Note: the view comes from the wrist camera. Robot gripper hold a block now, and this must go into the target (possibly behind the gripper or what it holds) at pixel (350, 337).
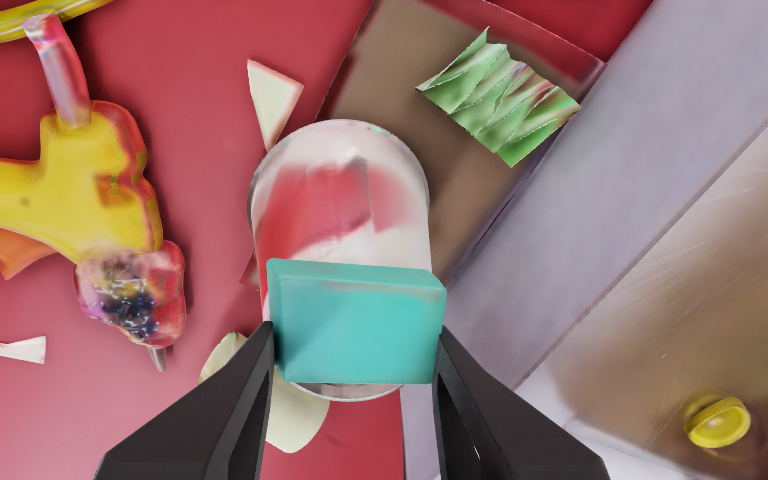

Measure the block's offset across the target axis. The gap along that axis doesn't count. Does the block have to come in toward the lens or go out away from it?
out

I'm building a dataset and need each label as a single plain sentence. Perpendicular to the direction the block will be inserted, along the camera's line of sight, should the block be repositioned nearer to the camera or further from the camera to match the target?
It should be repositioned further from the camera.

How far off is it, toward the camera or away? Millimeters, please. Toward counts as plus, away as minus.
+12 mm

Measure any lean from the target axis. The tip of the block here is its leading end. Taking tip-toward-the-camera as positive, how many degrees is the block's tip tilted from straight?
3 degrees

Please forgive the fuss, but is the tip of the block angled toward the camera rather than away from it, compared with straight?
Yes
